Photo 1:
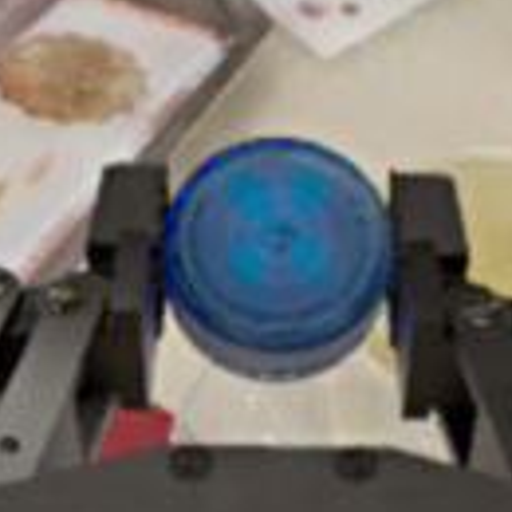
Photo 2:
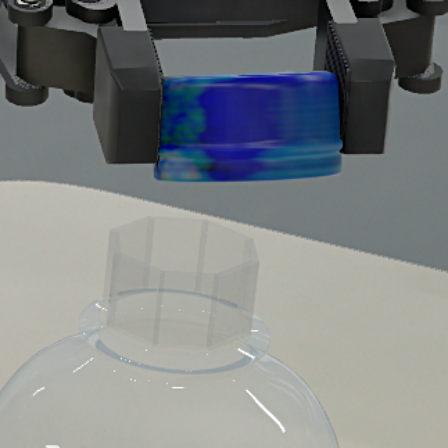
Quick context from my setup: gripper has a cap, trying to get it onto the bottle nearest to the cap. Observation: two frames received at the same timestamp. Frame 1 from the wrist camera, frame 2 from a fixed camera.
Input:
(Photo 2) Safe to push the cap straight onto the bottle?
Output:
Not yet. Swing the cap's upper end 8° to the right and 19° toward the viewer, pivoting on its leading end. Shift the cap 9.4 mm to the left and 3.1 mm toward the viewer. Then guide it straight on.

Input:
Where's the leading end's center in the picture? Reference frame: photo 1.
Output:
(275, 279)

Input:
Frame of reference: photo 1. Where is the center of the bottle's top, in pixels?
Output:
(344, 321)

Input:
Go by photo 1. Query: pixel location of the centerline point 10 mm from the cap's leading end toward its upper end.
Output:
(277, 255)

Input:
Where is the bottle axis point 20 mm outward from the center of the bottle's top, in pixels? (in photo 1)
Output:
(342, 236)

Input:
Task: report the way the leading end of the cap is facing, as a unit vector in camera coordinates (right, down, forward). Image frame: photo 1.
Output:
[-0.04, 0.51, 0.86]

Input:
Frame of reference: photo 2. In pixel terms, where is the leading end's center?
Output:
(248, 177)

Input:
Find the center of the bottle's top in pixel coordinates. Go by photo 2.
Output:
(183, 245)

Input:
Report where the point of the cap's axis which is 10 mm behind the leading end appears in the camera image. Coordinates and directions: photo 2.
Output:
(246, 116)

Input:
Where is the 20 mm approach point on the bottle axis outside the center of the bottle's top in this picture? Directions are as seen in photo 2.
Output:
(195, 134)

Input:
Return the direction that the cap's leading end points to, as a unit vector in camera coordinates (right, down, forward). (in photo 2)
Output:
[0.03, 1.00, 0.07]

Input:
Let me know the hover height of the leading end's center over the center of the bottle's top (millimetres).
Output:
12.3

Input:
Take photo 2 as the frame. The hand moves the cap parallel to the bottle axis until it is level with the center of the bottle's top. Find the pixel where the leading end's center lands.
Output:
(240, 244)

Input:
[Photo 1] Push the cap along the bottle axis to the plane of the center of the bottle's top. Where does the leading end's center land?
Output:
(279, 329)

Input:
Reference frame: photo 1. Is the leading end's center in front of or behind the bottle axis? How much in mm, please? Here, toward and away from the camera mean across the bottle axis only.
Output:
0.9 mm in front

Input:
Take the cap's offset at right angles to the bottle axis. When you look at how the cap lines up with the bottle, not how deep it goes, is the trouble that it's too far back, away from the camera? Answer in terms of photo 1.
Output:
No

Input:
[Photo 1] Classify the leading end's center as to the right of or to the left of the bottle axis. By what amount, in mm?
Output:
9.8 mm left

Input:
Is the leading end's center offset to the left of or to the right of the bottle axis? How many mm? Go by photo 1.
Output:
9.8 mm left
